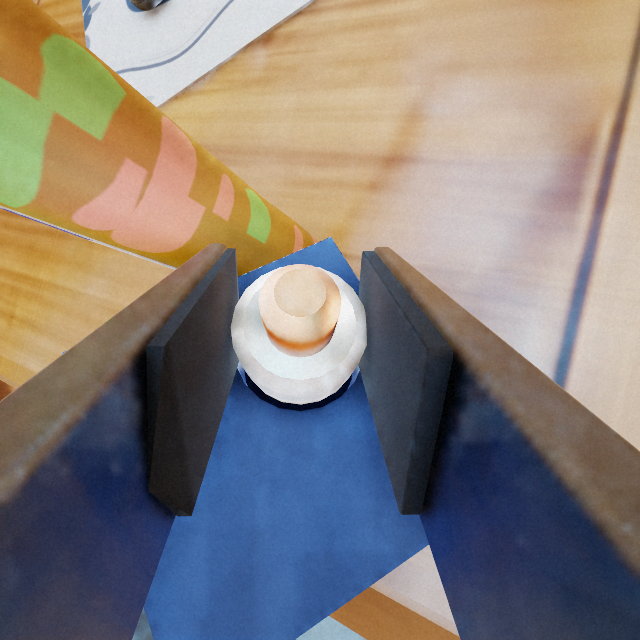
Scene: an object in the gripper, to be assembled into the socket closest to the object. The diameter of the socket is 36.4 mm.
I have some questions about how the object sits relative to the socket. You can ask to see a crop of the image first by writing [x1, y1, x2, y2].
[140, 190, 420, 470]
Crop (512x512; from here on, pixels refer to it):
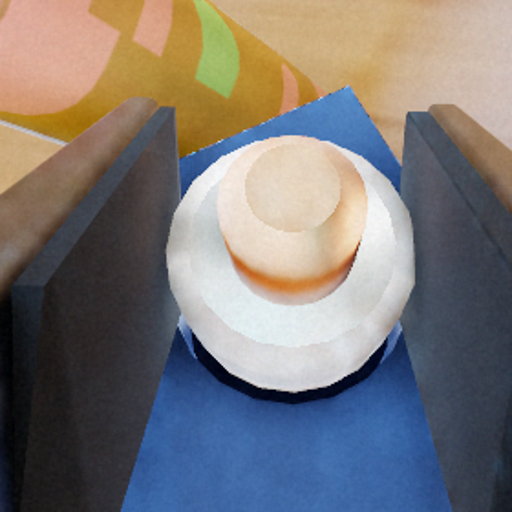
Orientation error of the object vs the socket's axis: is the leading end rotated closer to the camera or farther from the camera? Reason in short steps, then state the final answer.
If it were straight, the object would be seen about 18° from end-on
It's seen about 15° from end-on
Its rear end leans 18 - 15 = 3° closer to the camera, so its leading end points farther from the camera
Answer: Farther
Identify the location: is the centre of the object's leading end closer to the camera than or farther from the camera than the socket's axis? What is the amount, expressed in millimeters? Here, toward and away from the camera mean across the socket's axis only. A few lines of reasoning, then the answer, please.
Leading end at [293, 284], socket at [292, 282]
Gap along the axis ≈ 3.9 mm
Pushed straight in, it lands at [292, 292]
Its miss has a component of 10.1 px closer to the camera
Scale that way ≈ 6.22 px/mm
Offset = 10.1 / 6.22 = 1.6 mm
Answer: 1.6 mm closer
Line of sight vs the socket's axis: 18°
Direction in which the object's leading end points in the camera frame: [-0.05, 0.33, 0.94]
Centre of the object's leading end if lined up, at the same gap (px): [292, 274]
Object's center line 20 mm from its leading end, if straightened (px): [295, 234]
